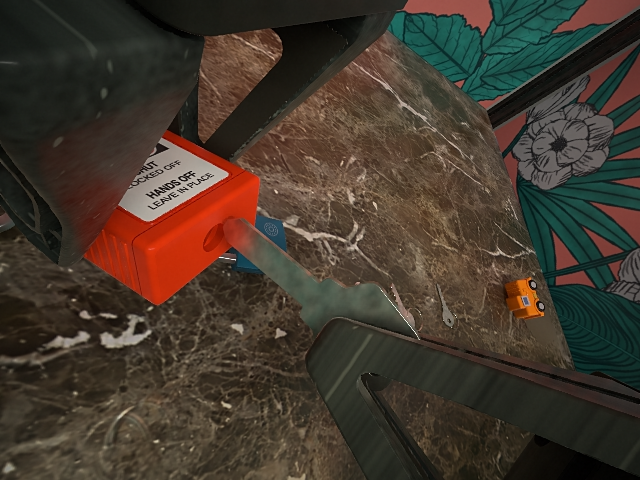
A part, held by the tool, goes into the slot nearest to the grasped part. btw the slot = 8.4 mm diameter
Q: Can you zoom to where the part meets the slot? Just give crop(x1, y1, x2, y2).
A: crop(170, 150, 330, 310)
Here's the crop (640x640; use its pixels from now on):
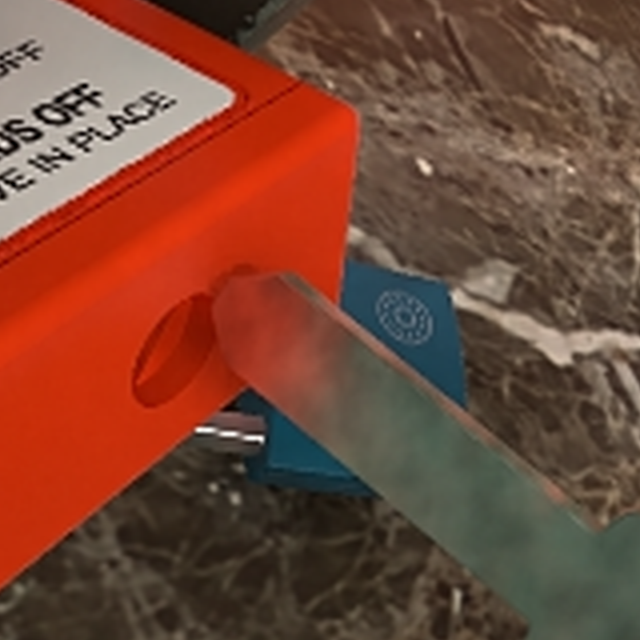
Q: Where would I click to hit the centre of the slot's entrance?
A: (177, 350)
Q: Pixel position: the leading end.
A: (226, 290)
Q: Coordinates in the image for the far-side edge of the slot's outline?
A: (203, 364)
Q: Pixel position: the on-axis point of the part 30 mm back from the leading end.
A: (584, 586)
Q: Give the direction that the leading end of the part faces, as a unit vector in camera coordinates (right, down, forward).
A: [-0.77, -0.61, 0.19]
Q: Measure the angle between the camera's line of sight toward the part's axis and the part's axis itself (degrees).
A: 66 degrees
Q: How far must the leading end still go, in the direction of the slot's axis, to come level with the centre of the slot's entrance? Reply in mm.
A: 1.3 mm
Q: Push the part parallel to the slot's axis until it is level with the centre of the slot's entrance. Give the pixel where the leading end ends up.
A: (211, 282)
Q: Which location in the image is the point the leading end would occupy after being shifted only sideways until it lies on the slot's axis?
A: (192, 359)
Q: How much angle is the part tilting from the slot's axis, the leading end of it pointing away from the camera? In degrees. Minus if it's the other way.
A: -3
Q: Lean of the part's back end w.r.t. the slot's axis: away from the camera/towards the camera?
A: away
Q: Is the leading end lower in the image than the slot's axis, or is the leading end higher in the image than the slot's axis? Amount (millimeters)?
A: higher, 4.9 mm
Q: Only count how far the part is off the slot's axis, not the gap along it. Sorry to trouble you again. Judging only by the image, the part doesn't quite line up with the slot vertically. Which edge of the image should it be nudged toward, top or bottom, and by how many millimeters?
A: Bottom, 4.9 mm
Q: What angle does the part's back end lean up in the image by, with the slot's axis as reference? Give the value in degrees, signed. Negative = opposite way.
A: -9
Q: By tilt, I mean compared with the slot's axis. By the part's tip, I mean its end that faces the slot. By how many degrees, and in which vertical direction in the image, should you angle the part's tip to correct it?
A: 9° down
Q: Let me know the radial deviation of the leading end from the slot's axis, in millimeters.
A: 5.0 mm
